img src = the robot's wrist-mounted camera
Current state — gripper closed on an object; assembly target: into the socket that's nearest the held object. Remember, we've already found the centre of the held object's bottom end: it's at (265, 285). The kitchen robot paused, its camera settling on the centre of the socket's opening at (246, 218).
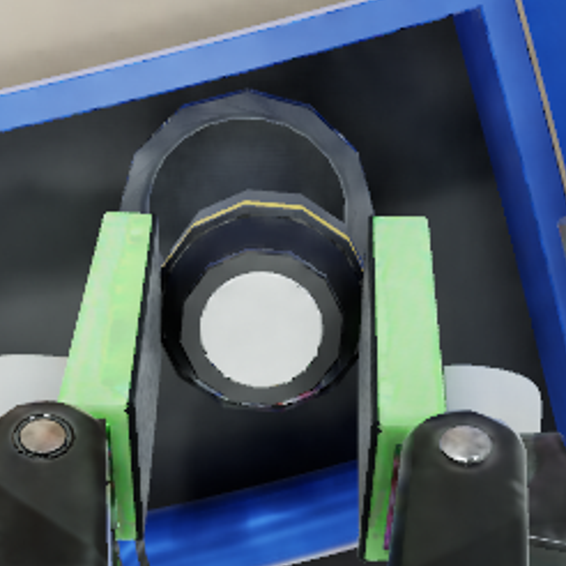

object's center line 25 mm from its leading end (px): (261, 331)
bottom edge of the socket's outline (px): (246, 317)
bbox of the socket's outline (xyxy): [143, 116, 348, 315]
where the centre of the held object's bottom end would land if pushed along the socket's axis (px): (265, 266)

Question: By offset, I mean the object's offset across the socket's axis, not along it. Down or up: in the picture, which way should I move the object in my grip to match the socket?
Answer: up
